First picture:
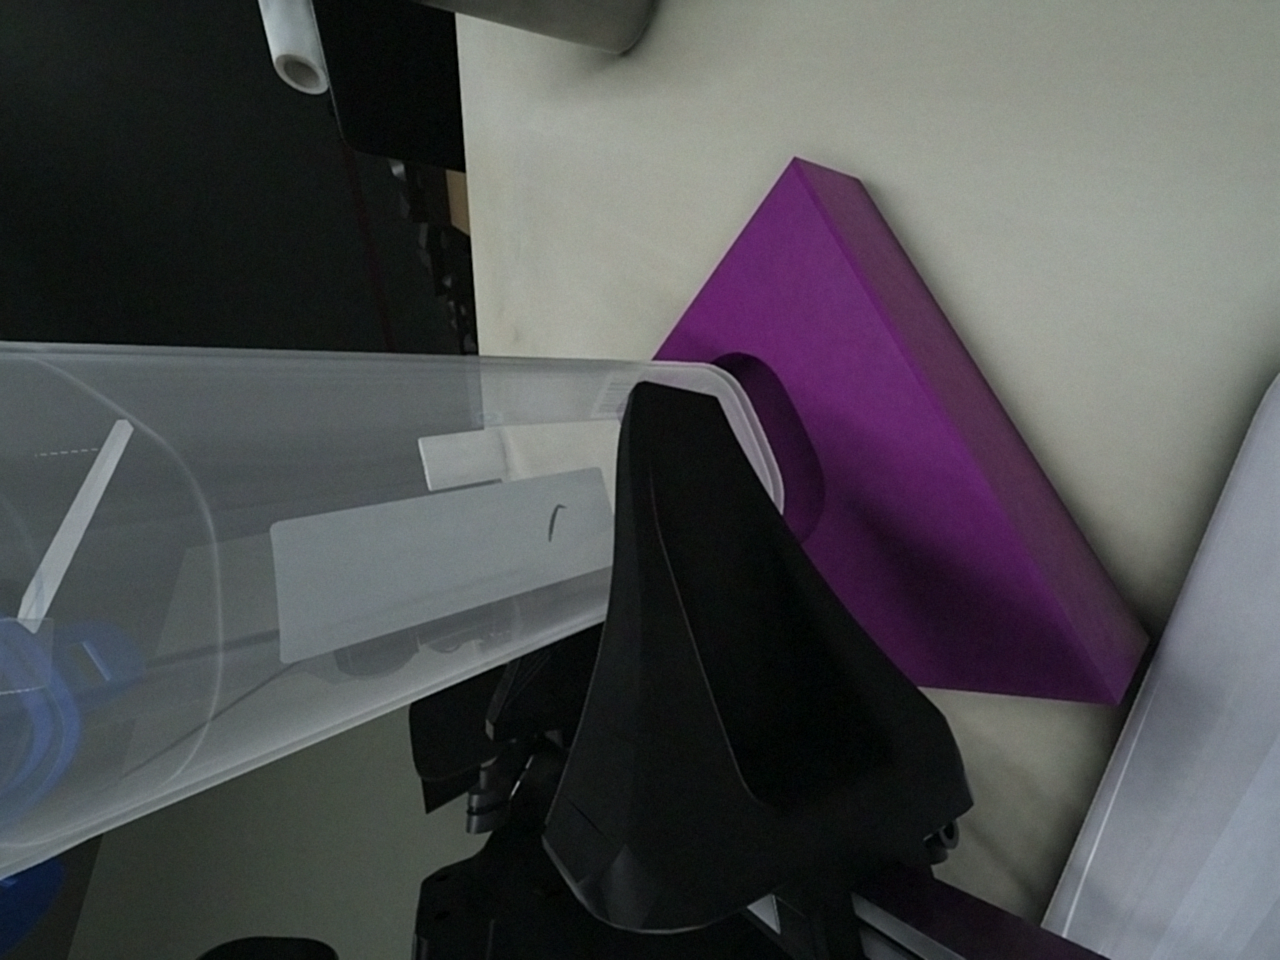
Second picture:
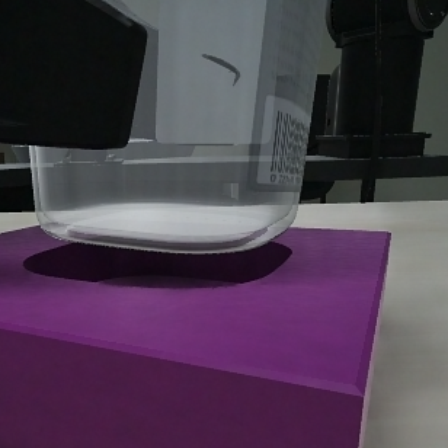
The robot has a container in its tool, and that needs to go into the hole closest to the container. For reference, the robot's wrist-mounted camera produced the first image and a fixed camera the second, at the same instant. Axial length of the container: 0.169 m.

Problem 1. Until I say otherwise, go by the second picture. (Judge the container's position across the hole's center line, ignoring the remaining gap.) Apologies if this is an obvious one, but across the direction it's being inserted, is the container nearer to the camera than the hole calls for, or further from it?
further
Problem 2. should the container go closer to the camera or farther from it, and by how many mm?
closer to the camera, 3.6 mm
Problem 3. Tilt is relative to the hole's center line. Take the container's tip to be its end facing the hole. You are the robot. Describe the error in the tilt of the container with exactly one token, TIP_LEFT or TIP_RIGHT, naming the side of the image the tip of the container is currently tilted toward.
TIP_LEFT
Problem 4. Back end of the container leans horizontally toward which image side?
Right
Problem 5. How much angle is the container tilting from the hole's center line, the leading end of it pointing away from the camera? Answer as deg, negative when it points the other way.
1
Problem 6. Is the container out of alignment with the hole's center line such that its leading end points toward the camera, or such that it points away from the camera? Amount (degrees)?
away, 1°
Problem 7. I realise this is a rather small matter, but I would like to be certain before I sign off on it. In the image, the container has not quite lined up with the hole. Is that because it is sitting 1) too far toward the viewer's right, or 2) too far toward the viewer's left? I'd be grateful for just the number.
1
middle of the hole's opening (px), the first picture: [726, 464]
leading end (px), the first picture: [706, 471]
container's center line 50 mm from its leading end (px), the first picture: [559, 499]
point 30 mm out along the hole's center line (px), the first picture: [649, 482]
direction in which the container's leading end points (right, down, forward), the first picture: [0.86, -0.16, 0.49]
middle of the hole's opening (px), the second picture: [160, 253]
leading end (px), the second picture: [168, 230]
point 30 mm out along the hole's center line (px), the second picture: [158, 131]
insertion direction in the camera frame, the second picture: [0.03, 0.96, 0.27]
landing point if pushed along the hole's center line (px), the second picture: [169, 250]
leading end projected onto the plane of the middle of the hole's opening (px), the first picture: [718, 468]
